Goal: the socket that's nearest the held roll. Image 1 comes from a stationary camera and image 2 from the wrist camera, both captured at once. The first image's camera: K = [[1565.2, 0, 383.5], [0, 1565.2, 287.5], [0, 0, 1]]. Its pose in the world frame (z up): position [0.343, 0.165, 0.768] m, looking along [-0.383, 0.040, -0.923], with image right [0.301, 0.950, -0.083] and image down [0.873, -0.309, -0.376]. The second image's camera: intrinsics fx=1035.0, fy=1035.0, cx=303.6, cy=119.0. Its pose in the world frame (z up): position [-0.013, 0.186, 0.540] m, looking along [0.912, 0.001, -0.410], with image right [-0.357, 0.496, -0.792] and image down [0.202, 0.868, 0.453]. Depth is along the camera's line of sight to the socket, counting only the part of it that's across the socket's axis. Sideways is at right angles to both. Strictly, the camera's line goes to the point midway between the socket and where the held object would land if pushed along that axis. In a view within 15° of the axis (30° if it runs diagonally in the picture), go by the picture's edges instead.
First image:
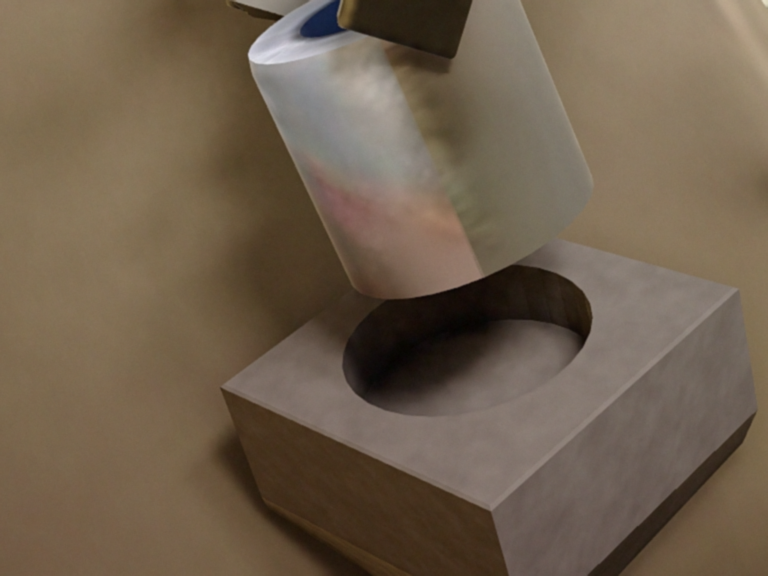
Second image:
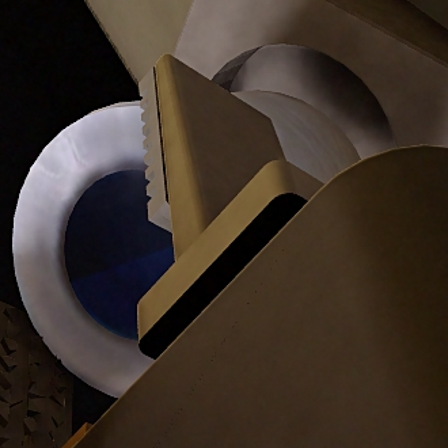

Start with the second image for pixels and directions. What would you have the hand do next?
Tilt the held roll's tail end 7° down in the image and 9° away from the camera, pivoting on its leading end. Shift the held roll 0.70 cm up in the image. Then guide it straight in.
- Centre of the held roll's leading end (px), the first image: [469, 227]
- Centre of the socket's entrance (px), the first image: [465, 335]
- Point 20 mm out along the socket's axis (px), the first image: [445, 261]
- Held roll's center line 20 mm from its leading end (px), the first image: [433, 145]
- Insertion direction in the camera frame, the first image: [0.25, 0.82, 0.51]
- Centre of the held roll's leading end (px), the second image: [258, 213]
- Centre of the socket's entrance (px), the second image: [291, 156]
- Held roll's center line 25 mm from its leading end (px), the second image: [208, 230]
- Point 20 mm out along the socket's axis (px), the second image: [253, 179]
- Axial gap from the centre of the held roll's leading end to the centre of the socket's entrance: 2.59 cm
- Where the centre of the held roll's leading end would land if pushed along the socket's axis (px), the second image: [306, 179]
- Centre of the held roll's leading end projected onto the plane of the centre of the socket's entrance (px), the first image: [494, 325]
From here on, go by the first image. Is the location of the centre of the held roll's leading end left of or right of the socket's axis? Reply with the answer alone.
Right
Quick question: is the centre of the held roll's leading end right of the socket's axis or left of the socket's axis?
Right
